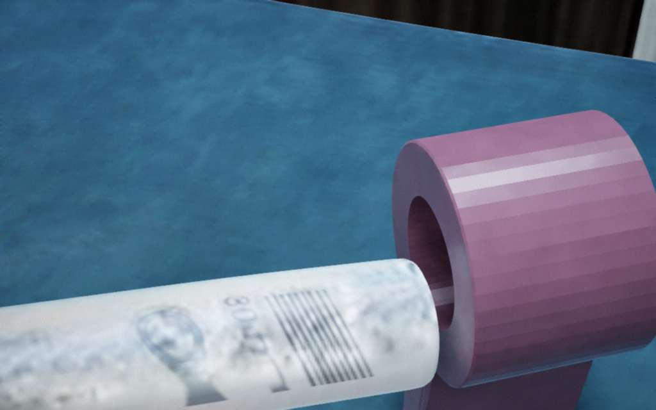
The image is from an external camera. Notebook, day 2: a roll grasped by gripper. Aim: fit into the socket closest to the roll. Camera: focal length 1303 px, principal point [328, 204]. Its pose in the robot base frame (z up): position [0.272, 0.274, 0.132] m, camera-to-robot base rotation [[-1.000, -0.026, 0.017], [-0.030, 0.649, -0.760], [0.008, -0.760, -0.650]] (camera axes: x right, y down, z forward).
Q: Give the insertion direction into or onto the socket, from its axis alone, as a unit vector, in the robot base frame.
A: [-0.95, -0.30, 0.00]
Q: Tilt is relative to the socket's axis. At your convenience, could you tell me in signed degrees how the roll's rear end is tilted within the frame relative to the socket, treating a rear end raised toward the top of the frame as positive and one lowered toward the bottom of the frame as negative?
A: +3°
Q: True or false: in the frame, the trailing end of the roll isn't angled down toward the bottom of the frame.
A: True
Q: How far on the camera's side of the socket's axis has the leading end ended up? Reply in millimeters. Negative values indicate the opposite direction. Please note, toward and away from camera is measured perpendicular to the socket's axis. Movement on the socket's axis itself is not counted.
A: 0.8
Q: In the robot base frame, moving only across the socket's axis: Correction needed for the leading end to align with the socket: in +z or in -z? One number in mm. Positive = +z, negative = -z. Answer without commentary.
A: 9.6
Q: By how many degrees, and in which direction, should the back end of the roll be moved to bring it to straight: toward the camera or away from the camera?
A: 4°, away from the camera
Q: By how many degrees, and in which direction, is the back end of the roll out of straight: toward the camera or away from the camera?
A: 4°, toward the camera
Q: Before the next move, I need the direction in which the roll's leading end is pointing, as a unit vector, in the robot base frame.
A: [-0.95, -0.31, -0.09]
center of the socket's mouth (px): [430, 264]
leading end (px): [417, 321]
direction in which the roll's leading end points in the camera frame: [0.96, -0.10, 0.28]
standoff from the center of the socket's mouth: 6.8 mm
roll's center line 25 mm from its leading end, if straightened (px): [329, 339]
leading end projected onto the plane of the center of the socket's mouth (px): [441, 317]
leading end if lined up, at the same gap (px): [406, 268]
